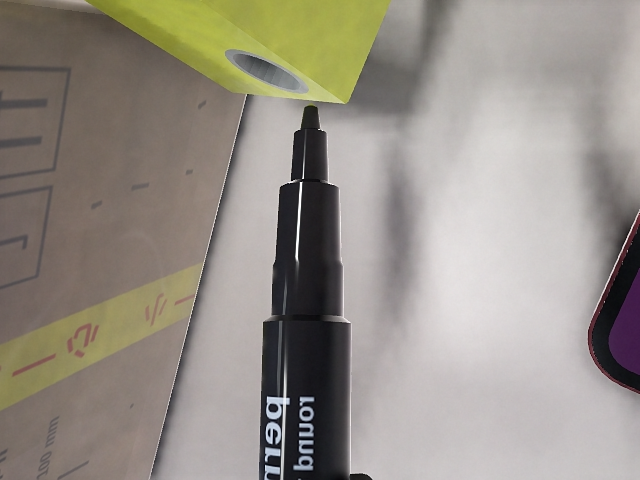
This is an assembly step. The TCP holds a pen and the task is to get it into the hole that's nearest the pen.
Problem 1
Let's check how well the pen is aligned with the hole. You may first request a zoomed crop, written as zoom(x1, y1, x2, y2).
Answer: zoom(100, 0, 480, 380)
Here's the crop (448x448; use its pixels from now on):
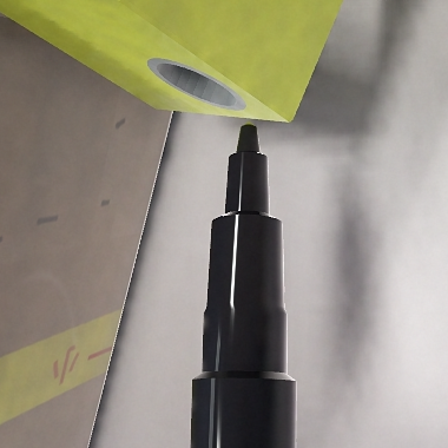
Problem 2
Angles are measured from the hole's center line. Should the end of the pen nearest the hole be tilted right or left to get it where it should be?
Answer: right
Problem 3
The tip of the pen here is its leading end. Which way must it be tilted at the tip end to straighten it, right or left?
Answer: right
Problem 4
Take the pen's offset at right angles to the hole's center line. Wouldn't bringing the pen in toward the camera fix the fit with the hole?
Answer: No
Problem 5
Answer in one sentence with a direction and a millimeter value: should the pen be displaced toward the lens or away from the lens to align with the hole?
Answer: It should be displaced 1.5 mm away from the lens.
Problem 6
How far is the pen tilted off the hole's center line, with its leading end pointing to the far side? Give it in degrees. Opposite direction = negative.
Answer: +9.2
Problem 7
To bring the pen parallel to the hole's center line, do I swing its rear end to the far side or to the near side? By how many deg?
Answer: Far side, 9.2°
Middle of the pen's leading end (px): (248,121)
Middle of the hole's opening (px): (196,85)
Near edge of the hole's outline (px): (199,73)
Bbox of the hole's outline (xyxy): [156, 63, 236, 105]
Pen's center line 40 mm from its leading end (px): (244,403)
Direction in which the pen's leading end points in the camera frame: [0.01, -0.99, 0.17]
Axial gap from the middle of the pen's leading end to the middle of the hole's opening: 2.0 mm
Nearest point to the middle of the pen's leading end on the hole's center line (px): (191,97)
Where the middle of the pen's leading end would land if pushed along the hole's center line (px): (254,108)
